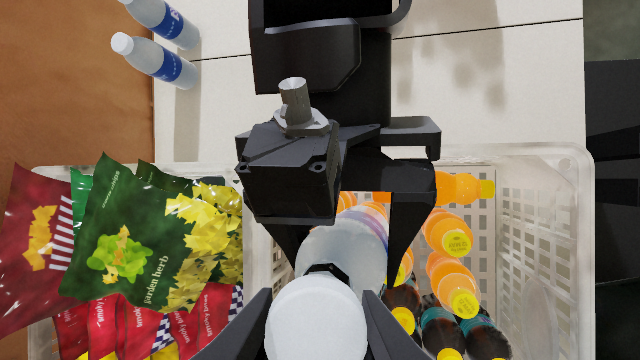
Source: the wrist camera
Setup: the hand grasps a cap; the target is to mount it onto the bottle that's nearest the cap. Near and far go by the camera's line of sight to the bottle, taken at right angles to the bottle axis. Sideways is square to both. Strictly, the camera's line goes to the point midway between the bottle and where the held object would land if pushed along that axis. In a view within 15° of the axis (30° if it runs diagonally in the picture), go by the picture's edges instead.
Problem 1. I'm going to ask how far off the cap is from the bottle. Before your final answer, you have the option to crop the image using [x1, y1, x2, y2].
[200, 180, 380, 360]
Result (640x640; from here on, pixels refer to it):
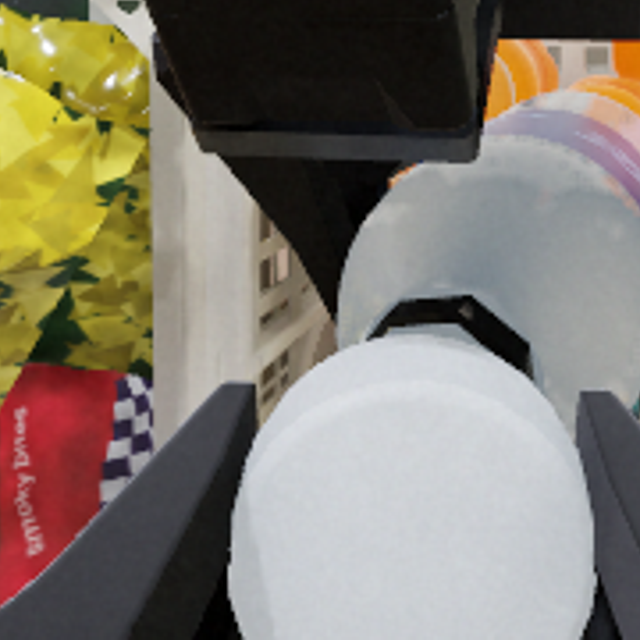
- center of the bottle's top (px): (434,407)
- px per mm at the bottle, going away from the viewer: 7.7
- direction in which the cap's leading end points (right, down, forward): [0.01, -0.04, 1.00]
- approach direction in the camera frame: [0.22, 0.00, 0.98]
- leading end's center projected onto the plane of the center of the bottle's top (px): (490,359)

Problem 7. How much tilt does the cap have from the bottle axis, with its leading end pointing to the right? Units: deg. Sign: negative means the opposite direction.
-12

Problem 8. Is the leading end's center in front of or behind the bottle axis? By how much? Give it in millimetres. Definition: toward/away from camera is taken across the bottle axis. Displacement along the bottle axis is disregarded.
in front, 9.1 mm

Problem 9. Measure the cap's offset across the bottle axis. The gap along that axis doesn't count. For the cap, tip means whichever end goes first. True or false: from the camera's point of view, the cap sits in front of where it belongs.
True

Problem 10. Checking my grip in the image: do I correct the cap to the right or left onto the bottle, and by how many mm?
Left, 2.9 mm

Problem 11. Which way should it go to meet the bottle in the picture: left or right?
Left
